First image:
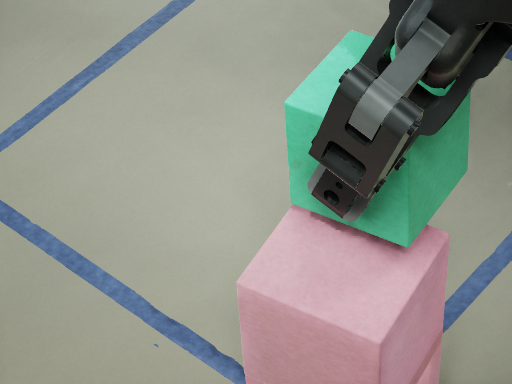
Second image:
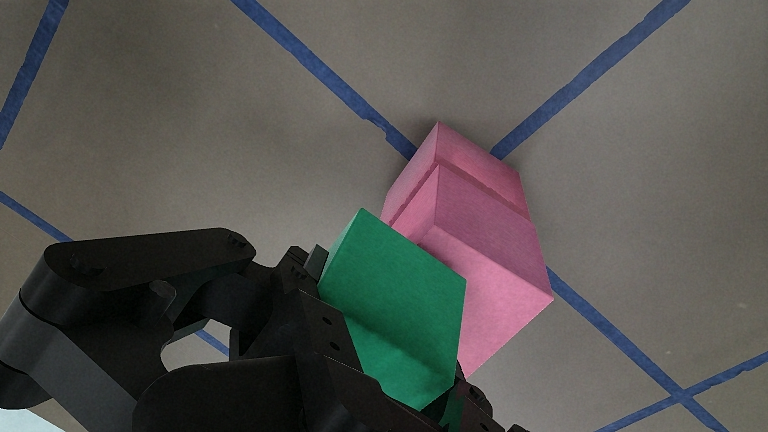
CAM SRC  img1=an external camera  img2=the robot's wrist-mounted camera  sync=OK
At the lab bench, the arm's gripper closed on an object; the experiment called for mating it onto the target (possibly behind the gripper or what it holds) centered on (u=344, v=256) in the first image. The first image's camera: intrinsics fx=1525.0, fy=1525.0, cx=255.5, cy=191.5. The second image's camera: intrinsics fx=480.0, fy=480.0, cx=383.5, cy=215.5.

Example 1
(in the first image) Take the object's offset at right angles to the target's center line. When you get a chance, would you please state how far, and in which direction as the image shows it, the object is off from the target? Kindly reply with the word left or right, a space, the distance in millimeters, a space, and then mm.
right 13 mm

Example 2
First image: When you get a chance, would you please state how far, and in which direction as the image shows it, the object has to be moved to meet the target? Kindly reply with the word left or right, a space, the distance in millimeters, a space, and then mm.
left 13 mm

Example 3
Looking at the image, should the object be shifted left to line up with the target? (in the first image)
Yes

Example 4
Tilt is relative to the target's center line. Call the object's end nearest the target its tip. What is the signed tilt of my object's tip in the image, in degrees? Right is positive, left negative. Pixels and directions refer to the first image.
2°

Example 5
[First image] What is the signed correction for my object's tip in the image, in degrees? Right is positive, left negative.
-2°

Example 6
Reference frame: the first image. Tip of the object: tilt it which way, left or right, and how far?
2° to the left

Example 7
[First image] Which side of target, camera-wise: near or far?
Far.

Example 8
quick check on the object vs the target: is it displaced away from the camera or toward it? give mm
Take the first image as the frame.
away from the camera, 30 mm

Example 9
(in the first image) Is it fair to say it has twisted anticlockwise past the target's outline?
No

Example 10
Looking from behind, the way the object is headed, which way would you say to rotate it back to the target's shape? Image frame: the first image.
Counterclockwise.

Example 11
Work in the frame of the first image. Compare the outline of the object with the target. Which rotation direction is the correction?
Counterclockwise

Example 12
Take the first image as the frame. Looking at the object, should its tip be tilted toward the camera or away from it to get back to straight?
away
